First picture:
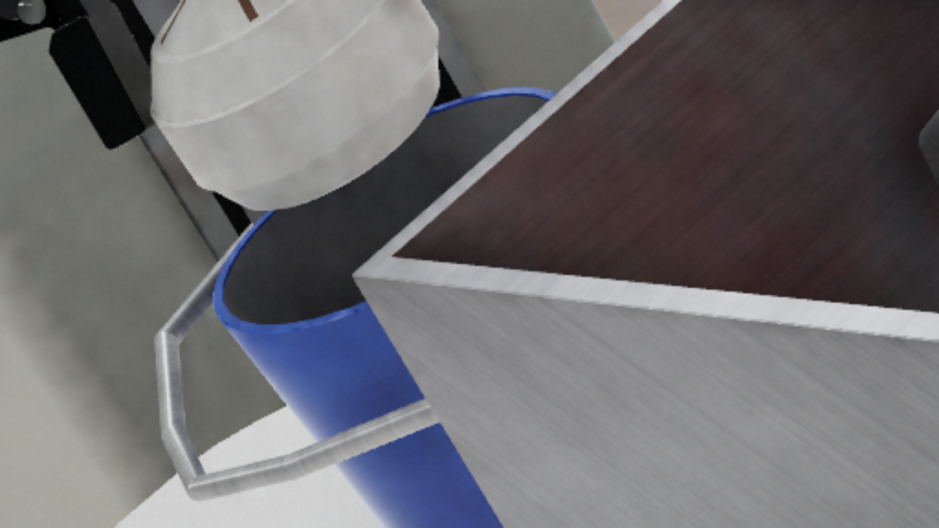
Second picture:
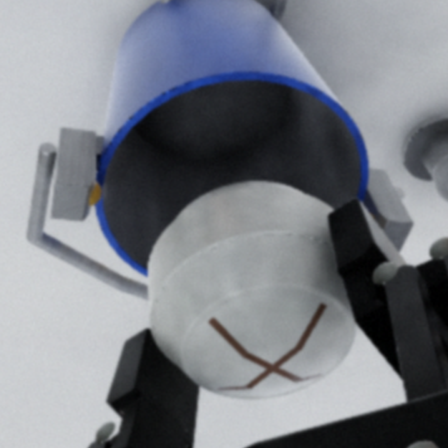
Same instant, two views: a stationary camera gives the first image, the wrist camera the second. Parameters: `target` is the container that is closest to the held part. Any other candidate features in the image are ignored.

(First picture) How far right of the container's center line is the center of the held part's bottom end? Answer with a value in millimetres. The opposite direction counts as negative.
-1.7

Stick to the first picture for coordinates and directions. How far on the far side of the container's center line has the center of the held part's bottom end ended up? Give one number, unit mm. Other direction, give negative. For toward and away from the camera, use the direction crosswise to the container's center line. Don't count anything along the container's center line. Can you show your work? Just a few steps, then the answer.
The first picture: leading end at (341,142), container at (391,205)
The second picture: leading end at (246,242), container at (234,194)
Let g be the gap along the axis, d the offset away from the first picture's camera, and s the offset to the right in the first picture
s ≈ -1.7 mm
In the first picture it looks 12.6 mm out along the axis: 0.93 g + 0.36 d = 12.6
In the second picture it looks 11.1 mm out along the axis: 0.63 g - 0.6 d - 0.49 s = 11.1
Solving: g = 14.3 mm, d = -2.1 mm
Final answer: -2.1

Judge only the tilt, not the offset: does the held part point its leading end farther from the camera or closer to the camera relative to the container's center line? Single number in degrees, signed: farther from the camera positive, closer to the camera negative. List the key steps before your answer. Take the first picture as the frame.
Leading end at (341,142)
20 mm back along its center line: (275,40)
If it were straight, that would be at (279,38)
The difference has a component of 0.2 px closer to the camera
At about 1.95 px/mm, that's 0.2 / 1.95 = 0.1 mm
Its back end leans asin(0.1 / 20) = 0° that way
Final answer: 0

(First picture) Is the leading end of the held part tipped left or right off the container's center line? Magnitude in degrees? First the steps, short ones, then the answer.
Leading end at (341,142)
20 mm back along its center line: (275,40)
If it were straight, that would be at (279,38)
The difference has a component of 5.1 px left
At about 6.43 px/mm, that's 5.1 / 6.43 = 0.8 mm
Its back end leans asin(0.8 / 20) = 2° that way, so its leading end points right
Final answer: Right, 2°
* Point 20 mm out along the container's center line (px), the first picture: (331,103)
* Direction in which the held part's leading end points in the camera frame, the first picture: [0.50, 0.77, 0.39]
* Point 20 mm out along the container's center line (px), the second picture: (248,251)
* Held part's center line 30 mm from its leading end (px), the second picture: (269,350)
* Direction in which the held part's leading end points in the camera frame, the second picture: [-0.12, -0.59, 0.80]
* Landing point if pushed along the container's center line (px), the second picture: (236,203)
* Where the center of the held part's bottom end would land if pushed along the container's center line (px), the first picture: (384,215)

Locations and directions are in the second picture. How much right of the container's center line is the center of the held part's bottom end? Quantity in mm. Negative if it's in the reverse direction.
0.0

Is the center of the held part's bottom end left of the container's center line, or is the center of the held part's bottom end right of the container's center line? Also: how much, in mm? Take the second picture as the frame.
0.0 mm

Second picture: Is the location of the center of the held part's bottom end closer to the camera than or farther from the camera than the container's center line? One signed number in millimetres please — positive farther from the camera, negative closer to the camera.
2.7

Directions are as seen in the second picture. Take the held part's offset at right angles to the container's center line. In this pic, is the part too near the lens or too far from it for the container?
Too far
